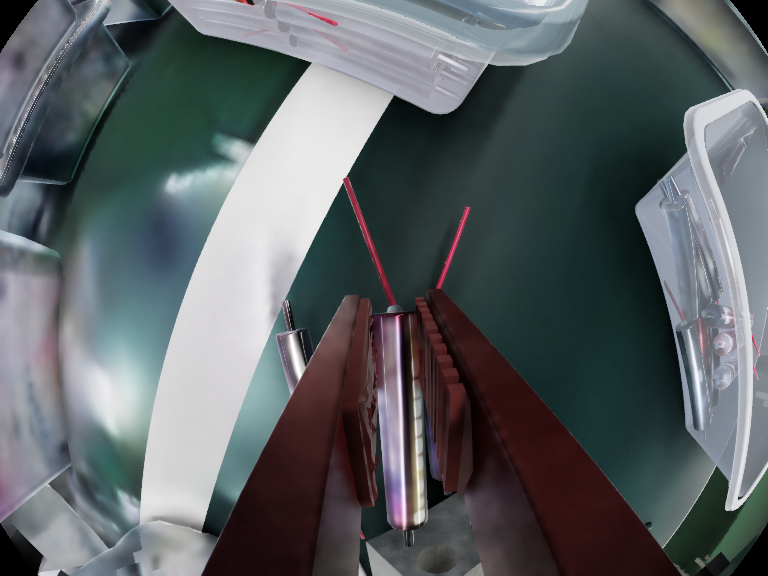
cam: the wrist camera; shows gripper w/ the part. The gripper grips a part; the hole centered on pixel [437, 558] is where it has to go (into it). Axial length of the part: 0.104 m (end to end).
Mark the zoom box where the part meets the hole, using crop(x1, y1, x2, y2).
crop(320, 406, 490, 576)
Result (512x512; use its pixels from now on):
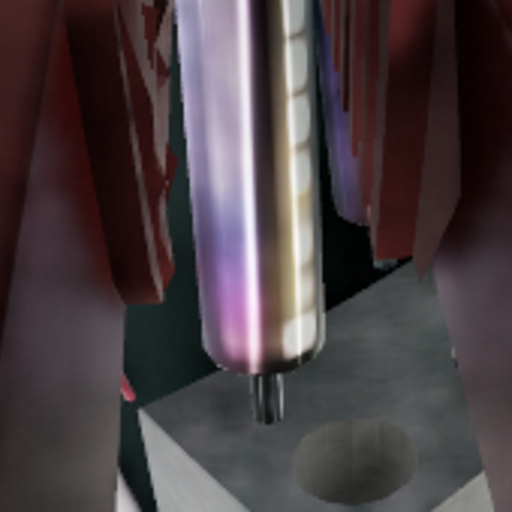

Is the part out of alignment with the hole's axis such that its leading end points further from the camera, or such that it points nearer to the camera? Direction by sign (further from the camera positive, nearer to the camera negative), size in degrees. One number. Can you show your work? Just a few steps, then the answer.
If it were straight, the part would be seen about 43° from end-on
It's seen about 47° from end-on
Its tail end leans 47 - 43 = 4° further from the camera, so its leading end points nearer to the camera
Final answer: -4

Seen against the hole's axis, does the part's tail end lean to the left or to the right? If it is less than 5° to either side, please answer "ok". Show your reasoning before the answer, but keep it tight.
Leading end at [268, 417]
30 mm back along its center line: [252, 175]
If it were straight, that would be at [247, 188]
The difference has a component of 4.9 px to the right
At about 11.68 px/mm, that's 4.9 / 11.68 = 0.4 mm
Its tail end leans asin(0.4 / 30) = 1° that way, so its leading end points to the left
Final answer: ok

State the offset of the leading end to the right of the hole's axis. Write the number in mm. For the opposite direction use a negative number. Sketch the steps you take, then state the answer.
Leading end at [268, 417], hole at [354, 460]
Gap along the axis ≈ 5.5 mm
Pushed straight in, it lands at [271, 449]
Its miss has a component of 82.8 px to the left
Scale that way ≈ 10.02 px/mm
Offset = 82.8 / 10.02 = 8.3 mm
Final answer: -8.3

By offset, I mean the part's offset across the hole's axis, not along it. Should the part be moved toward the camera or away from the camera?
toward the camera

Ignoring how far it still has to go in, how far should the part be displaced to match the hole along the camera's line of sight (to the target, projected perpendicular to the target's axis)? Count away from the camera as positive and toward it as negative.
-2.4 mm
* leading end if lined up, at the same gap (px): [354, 427]
